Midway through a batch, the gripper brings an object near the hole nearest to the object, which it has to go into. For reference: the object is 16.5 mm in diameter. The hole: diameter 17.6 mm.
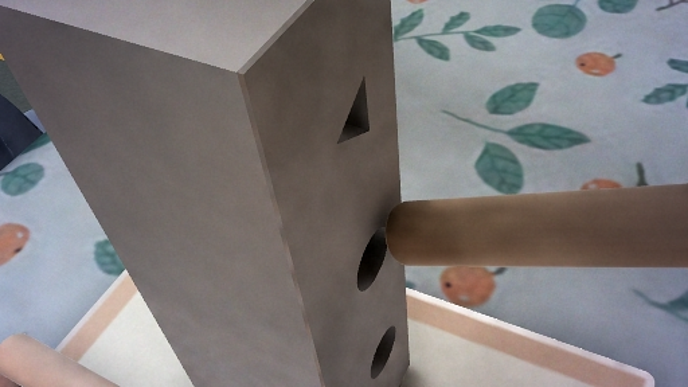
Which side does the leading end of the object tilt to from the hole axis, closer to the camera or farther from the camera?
farther

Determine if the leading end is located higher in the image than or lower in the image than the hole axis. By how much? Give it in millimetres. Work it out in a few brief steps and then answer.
Leading end at [394, 233], hole at [373, 259]
Gap along the axis ≈ 2.7 mm
Pushed straight in, it lands at [385, 230]
Its miss has a component of 31.3 px up in the image
Scale that way ≈ 3.86 px/mm
Offset = 31.3 / 3.86 = 8.1 mm
Answer: higher, 8.1 mm
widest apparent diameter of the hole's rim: 68 px
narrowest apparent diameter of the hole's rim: 22 px
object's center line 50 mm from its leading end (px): [589, 228]
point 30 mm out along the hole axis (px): [483, 301]
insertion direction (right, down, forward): [-0.87, -0.30, 0.39]
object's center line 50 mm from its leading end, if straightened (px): [590, 303]
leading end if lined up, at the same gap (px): [382, 262]
